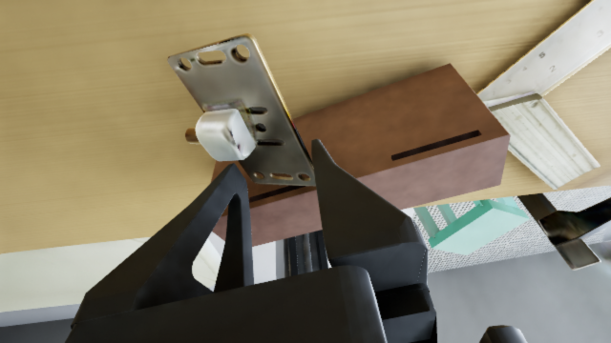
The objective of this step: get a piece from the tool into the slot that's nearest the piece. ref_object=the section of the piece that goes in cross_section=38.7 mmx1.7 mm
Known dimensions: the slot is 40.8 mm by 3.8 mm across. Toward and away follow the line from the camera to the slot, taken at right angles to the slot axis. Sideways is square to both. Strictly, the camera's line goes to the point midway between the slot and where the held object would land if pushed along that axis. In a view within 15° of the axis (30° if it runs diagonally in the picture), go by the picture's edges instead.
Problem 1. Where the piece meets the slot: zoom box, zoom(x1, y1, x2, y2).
zoom(160, 0, 400, 240)
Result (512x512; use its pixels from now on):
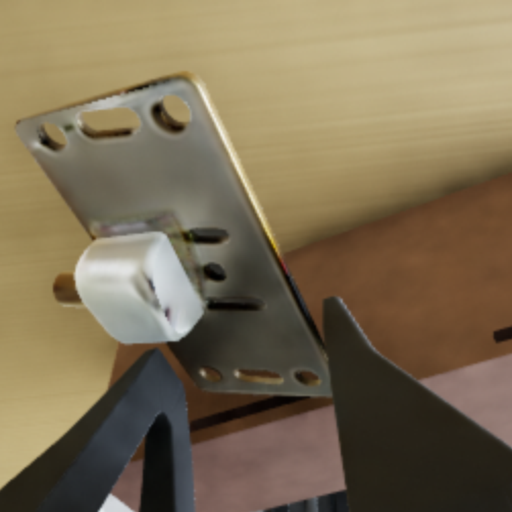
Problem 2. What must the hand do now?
Tilt the piece's rear end 4° left, pivoting on its leading end. Twist it 21° counterclockwise, as seen from its rear end. Move the piece 3.2 mm left and 8.1 mm away from the camera. Then guide it straight in.
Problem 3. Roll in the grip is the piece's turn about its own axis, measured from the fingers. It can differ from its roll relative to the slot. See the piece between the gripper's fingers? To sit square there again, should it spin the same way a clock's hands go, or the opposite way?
It should spin the opposite way to a clock's hands, by 23°.
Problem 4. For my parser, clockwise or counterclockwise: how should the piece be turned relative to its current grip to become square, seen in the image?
counterclockwise
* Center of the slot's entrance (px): [260, 406]
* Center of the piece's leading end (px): [268, 393]
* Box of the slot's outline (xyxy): [189, 378, 337, 433]
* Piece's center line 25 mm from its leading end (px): [225, 318]
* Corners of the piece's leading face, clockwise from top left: [205, 387], [341, 394], [338, 401], [202, 392]
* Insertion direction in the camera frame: [0.36, 0.61, 0.70]
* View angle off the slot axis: 45°
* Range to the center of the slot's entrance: 15.5 cm
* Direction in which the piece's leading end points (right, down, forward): [0.30, 0.65, 0.70]
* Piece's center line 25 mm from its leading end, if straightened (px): [217, 323]
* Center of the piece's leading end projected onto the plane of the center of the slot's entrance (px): [285, 417]
